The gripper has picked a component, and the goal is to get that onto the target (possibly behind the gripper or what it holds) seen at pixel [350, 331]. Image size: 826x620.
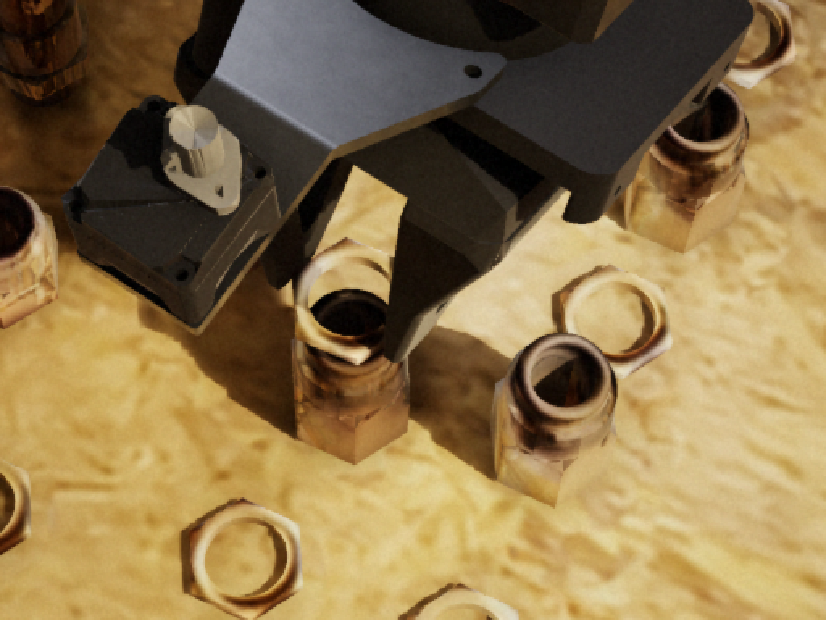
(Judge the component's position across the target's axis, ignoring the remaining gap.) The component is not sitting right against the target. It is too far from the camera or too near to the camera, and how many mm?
Too far from the camera, by 3.8 mm.
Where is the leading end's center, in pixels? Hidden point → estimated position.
(351, 303)
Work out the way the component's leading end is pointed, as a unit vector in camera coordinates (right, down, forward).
[-0.01, 0.41, 0.91]
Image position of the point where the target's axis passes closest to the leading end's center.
(350, 319)
